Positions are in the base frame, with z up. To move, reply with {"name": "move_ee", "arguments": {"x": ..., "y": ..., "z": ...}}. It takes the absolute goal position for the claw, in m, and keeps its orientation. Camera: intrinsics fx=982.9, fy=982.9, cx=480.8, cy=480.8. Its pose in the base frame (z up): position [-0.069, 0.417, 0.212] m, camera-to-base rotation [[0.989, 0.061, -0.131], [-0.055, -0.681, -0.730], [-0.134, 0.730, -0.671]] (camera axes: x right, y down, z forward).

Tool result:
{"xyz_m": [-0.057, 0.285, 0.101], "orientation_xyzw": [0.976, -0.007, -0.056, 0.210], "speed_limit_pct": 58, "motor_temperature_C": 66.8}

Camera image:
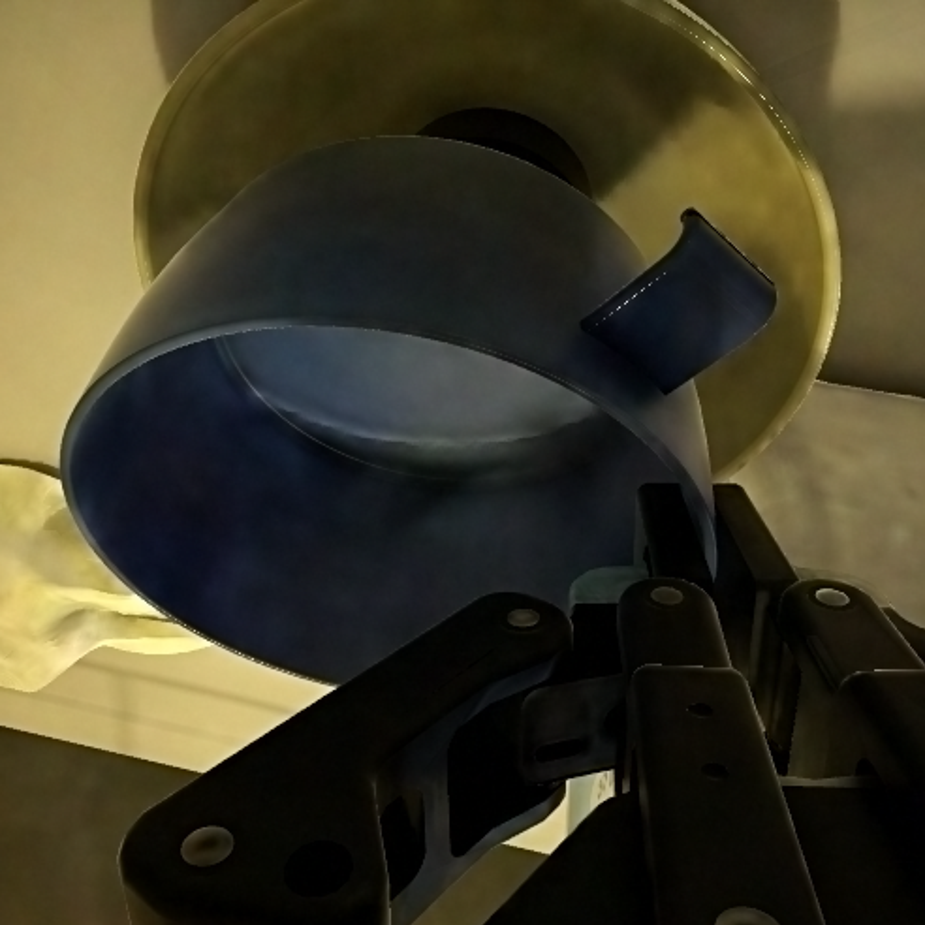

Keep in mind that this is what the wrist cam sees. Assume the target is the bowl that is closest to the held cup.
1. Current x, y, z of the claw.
[-0.057, 0.285, 0.101]
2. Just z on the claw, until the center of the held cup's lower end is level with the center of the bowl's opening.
{"name": "move_ee", "arguments": {"x": -0.057, "y": 0.285, "z": 0.092}}
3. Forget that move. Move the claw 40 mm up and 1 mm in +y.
{"name": "move_ee", "arguments": {"x": -0.057, "y": 0.286, "z": 0.141}}
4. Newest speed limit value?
58%
